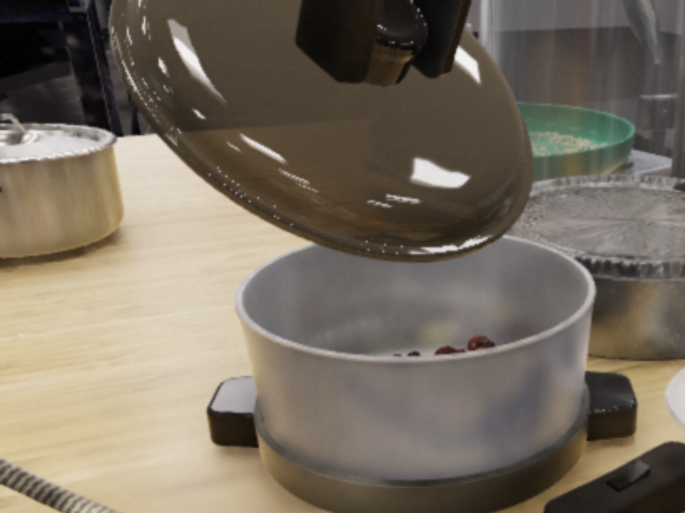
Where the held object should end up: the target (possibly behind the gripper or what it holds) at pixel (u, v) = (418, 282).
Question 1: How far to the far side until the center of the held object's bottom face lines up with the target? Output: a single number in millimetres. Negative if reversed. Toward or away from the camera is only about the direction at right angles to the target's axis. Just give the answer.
24.6
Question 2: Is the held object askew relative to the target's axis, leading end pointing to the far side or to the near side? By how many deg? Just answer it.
31° to the far side
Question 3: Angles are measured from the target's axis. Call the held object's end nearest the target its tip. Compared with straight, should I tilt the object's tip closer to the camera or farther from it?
Closer to the camera.
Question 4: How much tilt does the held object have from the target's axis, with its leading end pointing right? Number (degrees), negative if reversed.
-25
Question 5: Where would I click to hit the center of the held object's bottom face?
(344, 91)
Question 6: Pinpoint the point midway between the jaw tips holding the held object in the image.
(374, 61)
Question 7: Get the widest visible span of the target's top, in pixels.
359
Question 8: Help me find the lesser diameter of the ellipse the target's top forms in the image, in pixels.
130
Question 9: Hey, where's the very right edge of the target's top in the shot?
(592, 272)
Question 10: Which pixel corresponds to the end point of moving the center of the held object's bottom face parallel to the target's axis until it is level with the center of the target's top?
(365, 312)
